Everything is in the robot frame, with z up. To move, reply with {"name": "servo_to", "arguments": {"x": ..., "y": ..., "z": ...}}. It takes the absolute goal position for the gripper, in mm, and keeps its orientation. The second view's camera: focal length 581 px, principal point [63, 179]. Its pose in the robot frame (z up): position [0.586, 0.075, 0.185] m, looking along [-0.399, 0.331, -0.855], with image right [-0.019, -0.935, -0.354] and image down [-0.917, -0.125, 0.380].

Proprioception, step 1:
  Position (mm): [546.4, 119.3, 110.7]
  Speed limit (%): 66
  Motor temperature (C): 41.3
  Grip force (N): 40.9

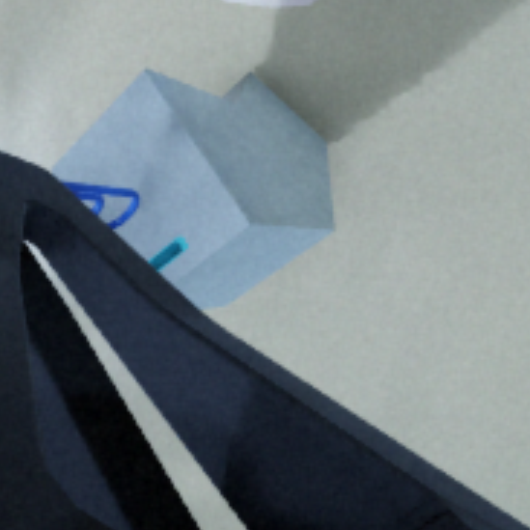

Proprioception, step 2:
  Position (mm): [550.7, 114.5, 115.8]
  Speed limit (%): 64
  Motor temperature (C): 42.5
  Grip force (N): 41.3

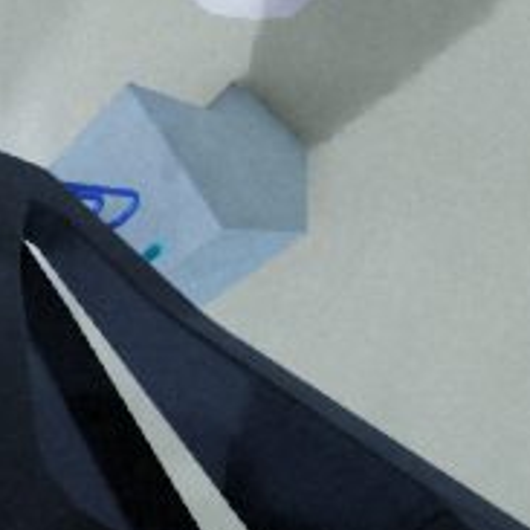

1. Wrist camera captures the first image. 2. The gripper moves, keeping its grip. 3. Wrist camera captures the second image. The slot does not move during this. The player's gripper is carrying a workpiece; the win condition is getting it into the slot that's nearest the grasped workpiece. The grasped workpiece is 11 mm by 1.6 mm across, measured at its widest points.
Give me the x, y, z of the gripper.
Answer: [550.7, 114.5, 115.8]
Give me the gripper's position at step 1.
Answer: [546.4, 119.3, 110.7]
